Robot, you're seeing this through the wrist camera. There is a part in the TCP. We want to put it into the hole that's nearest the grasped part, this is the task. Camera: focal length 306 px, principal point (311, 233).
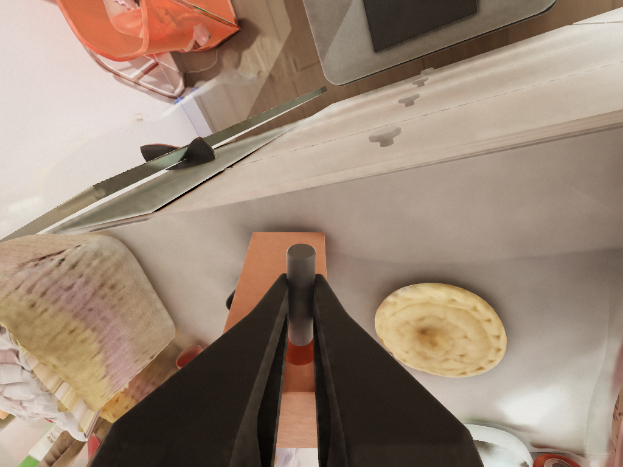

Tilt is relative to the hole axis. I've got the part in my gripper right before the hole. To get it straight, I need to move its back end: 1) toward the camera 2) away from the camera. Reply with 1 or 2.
1

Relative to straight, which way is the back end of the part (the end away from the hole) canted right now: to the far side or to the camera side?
Far side

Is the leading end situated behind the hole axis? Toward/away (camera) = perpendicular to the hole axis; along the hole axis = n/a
Yes

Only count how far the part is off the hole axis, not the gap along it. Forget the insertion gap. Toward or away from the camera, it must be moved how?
Toward the camera

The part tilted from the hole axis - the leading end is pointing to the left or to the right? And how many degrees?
1° left
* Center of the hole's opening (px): (300, 348)
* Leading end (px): (300, 338)
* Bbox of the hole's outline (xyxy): [281, 333, 318, 365]
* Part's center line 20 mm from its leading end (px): (300, 303)
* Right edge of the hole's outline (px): (318, 347)
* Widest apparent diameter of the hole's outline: 37 px
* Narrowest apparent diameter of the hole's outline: 32 px
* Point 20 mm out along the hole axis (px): (299, 315)
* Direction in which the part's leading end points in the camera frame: [-0.02, 0.85, 0.53]
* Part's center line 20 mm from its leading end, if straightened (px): (299, 304)
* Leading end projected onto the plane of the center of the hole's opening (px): (300, 343)
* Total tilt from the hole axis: 2°
